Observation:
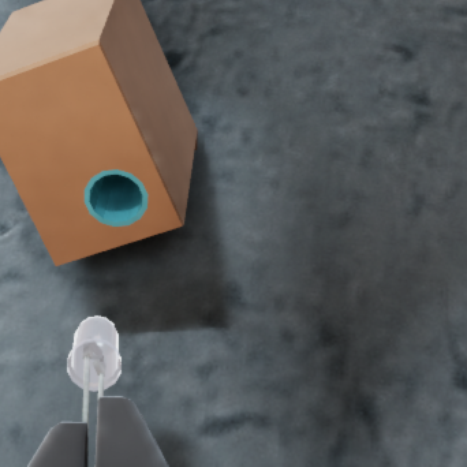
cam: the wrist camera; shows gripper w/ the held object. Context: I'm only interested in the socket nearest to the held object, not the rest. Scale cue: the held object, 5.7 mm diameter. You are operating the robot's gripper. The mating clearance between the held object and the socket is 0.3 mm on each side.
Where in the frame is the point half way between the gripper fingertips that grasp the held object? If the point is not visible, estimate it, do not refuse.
(93,460)
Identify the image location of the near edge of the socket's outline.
(121,175)
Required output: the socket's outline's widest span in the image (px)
53 px
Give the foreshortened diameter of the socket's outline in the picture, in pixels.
47 px
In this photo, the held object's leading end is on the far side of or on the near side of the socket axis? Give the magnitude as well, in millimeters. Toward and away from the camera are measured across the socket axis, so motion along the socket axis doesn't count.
far side, 10 mm
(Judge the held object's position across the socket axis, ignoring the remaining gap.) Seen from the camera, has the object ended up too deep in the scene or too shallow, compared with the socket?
Too deep
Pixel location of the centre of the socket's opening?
(115,198)
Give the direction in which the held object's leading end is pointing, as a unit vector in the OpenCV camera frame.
[0.01, -0.25, 0.97]
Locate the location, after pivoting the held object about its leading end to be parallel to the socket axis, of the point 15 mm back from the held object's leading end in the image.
(76,416)
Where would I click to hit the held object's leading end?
(97,328)
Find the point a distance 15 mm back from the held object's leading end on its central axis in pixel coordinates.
(91,399)
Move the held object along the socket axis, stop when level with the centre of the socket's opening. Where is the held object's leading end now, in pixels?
(111,269)
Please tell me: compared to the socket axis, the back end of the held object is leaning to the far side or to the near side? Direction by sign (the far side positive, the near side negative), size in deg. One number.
-9
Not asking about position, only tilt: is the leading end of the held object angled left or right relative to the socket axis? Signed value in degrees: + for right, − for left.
-4
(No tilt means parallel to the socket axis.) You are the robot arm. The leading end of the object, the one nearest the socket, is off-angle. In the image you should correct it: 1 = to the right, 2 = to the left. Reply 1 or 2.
1
